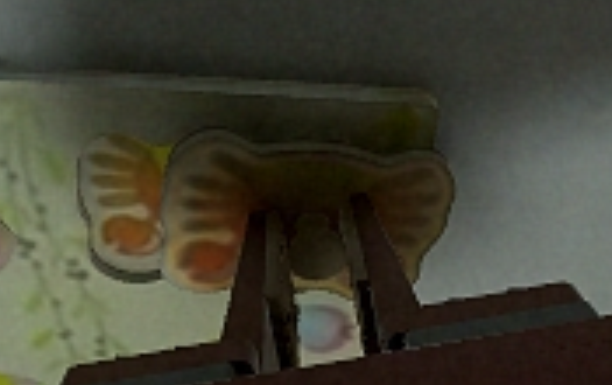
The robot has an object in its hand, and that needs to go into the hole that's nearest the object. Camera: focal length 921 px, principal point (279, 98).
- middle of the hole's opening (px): (214, 220)
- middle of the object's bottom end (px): (301, 215)
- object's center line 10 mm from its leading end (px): (306, 251)
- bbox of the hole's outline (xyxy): [75, 134, 353, 293]
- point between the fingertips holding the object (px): (317, 254)
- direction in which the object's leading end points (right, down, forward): [-0.08, -0.61, 0.79]
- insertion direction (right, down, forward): [0.02, -0.60, 0.80]
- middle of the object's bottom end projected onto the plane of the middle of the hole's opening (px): (301, 197)
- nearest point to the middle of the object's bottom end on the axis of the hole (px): (212, 238)

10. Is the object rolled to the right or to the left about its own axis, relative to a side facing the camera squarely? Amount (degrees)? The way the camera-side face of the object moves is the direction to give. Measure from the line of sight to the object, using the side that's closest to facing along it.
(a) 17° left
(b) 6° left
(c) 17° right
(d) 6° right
c

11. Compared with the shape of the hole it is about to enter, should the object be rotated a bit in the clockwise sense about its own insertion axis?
No

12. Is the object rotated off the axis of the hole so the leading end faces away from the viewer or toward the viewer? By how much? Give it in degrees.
1° toward

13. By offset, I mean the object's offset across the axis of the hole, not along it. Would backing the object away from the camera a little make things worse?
No

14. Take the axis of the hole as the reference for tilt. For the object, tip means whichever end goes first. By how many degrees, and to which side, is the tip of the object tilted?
5° to the left

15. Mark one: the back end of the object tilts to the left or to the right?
right

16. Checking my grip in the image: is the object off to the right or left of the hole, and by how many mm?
Right, 18.6 mm

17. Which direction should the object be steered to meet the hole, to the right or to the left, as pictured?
It should be steered to the left.
